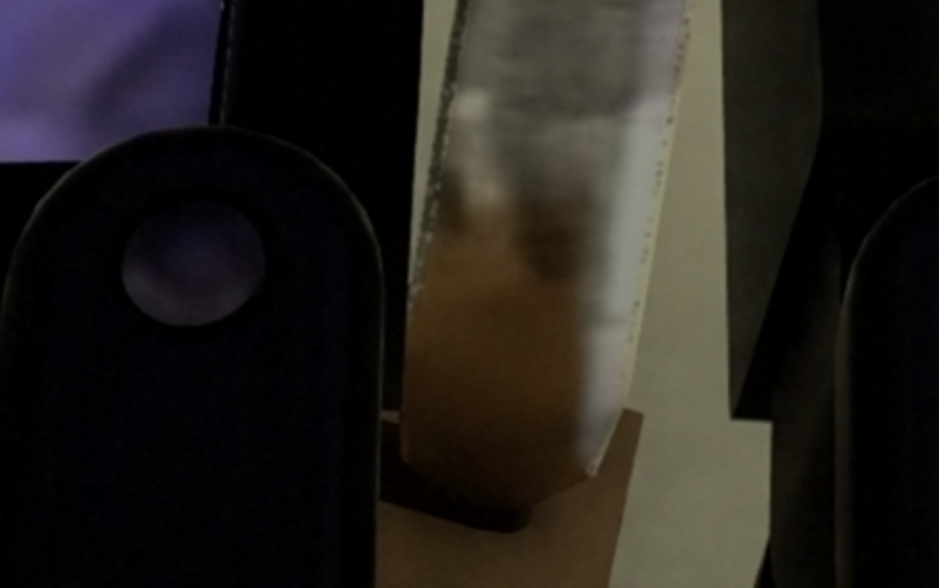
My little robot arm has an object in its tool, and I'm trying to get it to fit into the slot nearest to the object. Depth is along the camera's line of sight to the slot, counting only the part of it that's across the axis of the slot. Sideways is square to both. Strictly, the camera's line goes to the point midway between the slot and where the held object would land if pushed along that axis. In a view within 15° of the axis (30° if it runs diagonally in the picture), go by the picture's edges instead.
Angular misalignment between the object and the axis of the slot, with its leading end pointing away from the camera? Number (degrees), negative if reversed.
6.6
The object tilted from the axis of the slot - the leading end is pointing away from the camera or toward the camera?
away
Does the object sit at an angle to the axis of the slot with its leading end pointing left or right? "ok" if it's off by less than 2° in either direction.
right
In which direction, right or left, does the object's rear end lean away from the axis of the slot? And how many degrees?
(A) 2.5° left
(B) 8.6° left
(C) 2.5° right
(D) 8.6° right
B
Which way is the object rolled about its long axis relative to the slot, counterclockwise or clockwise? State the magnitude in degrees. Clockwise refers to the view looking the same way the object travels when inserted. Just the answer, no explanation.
counterclockwise, 8.0°
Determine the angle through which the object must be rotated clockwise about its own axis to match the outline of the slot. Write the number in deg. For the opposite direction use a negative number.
8.0
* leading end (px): (494, 489)
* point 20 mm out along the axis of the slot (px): (490, 342)
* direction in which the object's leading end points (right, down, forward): [-0.17, 0.61, 0.77]
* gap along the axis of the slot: 1.1 mm
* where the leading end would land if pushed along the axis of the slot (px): (490, 495)
